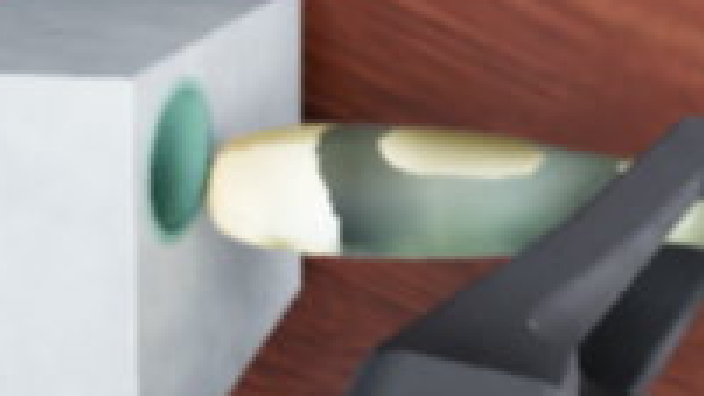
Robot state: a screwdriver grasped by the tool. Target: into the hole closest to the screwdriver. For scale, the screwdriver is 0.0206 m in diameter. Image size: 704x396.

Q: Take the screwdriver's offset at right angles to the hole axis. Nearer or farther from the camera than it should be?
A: farther
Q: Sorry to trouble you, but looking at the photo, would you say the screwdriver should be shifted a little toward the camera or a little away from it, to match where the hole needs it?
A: toward
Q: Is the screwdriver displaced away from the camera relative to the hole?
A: Yes
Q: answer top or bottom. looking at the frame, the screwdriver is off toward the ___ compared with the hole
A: bottom
